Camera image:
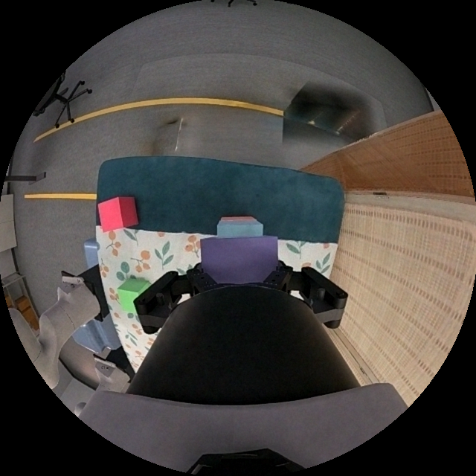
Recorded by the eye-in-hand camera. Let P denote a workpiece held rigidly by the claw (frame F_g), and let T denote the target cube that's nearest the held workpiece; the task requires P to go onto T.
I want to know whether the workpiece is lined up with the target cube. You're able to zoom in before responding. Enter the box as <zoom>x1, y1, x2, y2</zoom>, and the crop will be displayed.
<zoom>180, 190, 300, 310</zoom>
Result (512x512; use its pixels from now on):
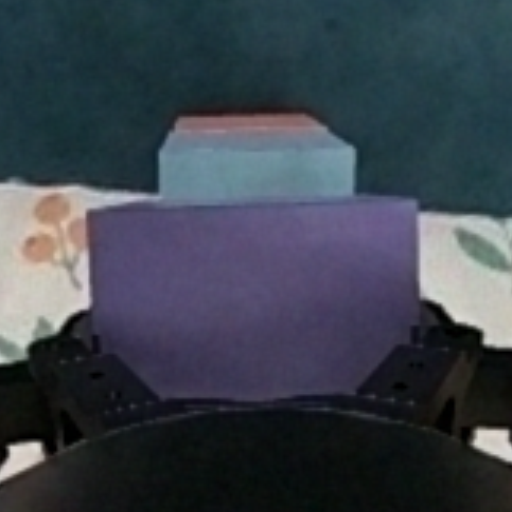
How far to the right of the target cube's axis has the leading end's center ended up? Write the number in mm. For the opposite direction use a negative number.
-6.1
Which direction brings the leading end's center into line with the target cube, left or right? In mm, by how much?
right, 6.1 mm
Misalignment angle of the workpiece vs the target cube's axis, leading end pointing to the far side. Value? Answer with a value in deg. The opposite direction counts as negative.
11
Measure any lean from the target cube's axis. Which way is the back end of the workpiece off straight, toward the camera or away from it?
Toward the camera, by 11°.
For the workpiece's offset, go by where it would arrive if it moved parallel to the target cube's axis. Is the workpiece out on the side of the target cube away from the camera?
Yes
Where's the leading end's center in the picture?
[255, 310]
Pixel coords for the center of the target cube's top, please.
[259, 245]
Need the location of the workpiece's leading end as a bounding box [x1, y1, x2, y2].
[136, 192, 370, 420]
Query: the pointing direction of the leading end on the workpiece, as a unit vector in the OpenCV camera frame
[0.01, -0.03, 1.00]
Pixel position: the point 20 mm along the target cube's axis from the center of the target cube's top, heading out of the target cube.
[263, 261]
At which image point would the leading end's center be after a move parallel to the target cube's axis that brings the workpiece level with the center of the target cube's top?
[248, 272]
